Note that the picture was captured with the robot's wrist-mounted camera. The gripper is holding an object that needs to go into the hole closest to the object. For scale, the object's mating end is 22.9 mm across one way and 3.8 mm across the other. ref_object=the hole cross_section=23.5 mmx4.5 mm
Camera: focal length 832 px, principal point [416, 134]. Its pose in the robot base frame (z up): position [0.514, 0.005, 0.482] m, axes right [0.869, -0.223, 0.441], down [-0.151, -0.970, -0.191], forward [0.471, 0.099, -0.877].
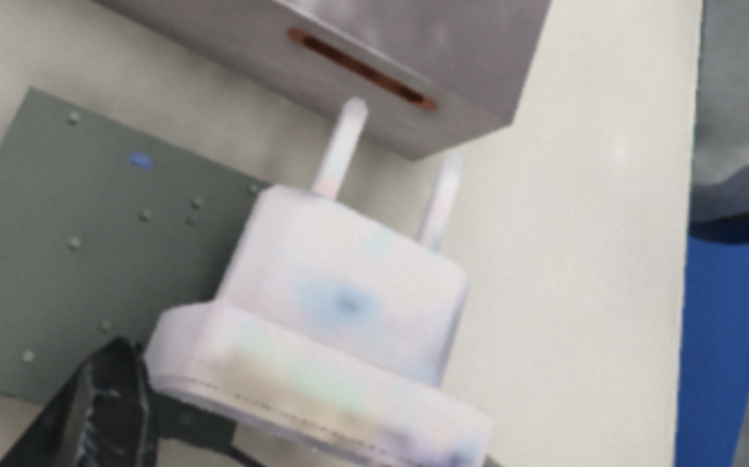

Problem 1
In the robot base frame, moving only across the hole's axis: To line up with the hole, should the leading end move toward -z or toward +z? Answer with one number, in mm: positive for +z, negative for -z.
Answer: -9.1
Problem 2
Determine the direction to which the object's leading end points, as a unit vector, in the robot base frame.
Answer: [0.58, 0.81, -0.06]
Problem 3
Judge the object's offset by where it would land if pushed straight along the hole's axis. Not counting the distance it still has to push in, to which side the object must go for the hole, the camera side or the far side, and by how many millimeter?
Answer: To the far side, 6.4 mm.
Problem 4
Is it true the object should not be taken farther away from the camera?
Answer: No
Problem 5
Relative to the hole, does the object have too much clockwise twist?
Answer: Yes.
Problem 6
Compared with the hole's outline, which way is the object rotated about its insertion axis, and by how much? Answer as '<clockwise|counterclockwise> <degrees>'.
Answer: clockwise 4
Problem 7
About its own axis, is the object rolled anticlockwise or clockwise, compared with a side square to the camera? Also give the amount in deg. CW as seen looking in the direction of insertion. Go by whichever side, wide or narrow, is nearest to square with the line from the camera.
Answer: Clockwise, 24°
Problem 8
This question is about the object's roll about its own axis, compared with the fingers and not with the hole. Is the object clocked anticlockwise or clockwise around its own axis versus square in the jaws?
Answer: Clockwise
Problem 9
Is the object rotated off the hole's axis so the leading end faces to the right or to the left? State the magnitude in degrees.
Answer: Left, 1°
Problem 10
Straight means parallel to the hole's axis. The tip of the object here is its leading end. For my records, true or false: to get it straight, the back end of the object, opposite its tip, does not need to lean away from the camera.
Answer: False
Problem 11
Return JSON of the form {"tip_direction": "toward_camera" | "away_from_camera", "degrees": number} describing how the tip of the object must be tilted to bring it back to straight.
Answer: {"tip_direction": "toward_camera", "degrees": 4}
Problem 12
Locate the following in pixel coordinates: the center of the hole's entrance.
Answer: [364, 70]
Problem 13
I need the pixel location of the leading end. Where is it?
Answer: [408, 129]
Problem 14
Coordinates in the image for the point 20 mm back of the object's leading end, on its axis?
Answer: [367, 244]
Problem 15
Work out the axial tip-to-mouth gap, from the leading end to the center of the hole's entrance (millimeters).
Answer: 9.3 mm
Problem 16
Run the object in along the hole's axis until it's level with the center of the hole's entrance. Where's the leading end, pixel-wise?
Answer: [426, 78]
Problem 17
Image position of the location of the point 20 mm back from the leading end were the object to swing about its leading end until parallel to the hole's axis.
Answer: [365, 245]
